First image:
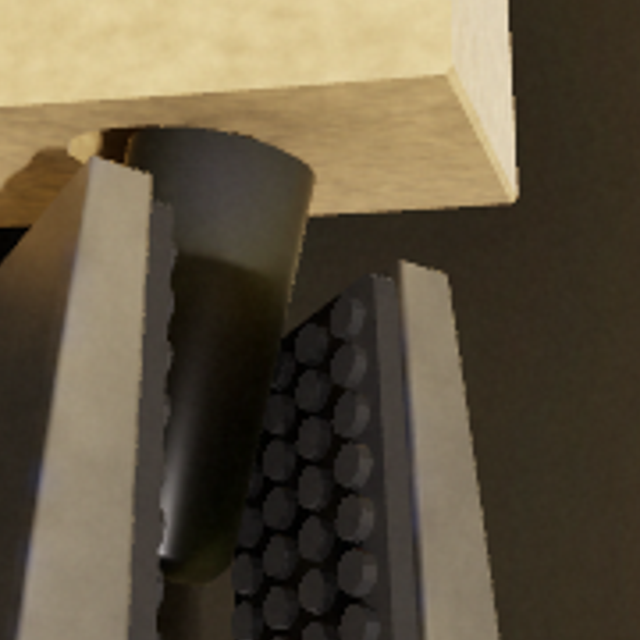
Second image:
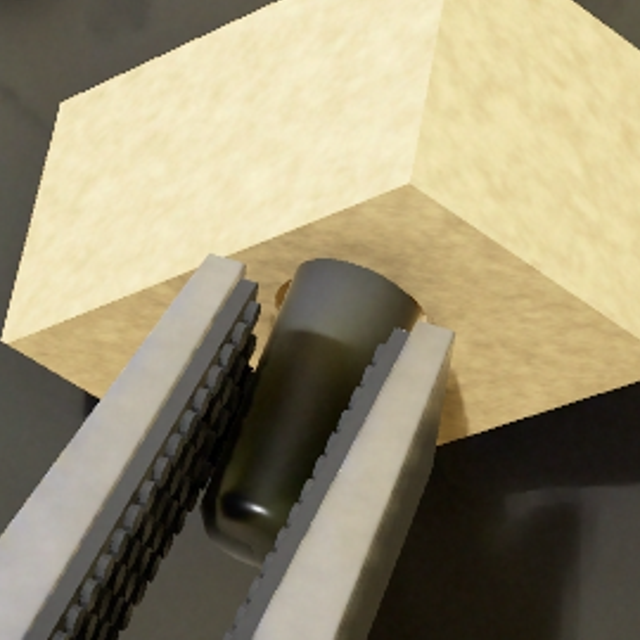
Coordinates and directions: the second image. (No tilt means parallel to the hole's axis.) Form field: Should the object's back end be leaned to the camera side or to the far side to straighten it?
The back end should be leaned 3° to the camera side.
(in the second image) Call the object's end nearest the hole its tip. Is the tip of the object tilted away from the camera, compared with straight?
No
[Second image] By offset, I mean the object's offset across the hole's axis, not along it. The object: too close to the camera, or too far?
Too close
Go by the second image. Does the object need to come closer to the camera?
No.
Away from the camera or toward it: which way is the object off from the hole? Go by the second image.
toward
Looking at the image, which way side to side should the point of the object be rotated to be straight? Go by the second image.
Left
